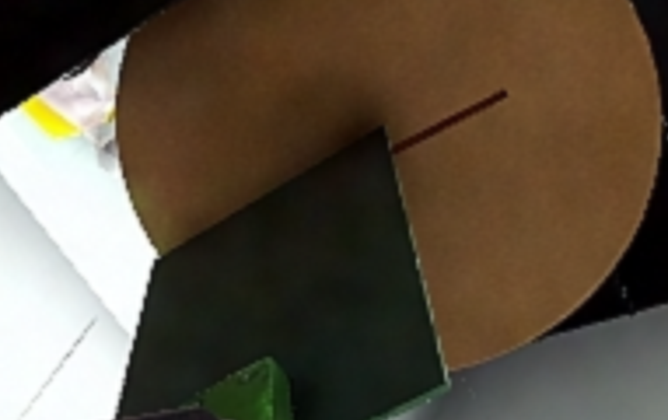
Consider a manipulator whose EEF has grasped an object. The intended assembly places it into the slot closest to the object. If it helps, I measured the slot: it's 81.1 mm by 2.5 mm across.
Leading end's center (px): [264, 197]
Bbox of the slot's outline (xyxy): [255, 88, 509, 223]
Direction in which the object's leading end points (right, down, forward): [0.00, -0.54, 0.84]
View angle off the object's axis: 25°
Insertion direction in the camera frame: [0.17, -0.54, 0.83]
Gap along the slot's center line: 0.59 cm
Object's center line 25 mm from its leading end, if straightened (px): [247, 237]
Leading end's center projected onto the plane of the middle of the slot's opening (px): [268, 188]

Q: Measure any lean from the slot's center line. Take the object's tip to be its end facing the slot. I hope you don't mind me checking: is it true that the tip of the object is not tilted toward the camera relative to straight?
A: Yes

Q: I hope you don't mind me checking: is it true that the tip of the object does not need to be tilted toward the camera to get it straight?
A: No

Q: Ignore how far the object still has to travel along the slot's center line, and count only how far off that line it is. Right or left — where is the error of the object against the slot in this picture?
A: Left

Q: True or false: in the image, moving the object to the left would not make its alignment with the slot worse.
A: False

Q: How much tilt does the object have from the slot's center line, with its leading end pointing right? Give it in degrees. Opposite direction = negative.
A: -9

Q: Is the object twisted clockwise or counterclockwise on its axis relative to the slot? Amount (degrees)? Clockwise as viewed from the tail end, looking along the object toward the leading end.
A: 0°

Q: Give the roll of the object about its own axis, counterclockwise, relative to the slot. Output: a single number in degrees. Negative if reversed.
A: 0

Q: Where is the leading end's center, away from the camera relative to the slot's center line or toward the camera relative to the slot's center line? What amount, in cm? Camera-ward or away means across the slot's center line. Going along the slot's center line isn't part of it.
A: 1.91 cm away

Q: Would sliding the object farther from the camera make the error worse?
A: Yes
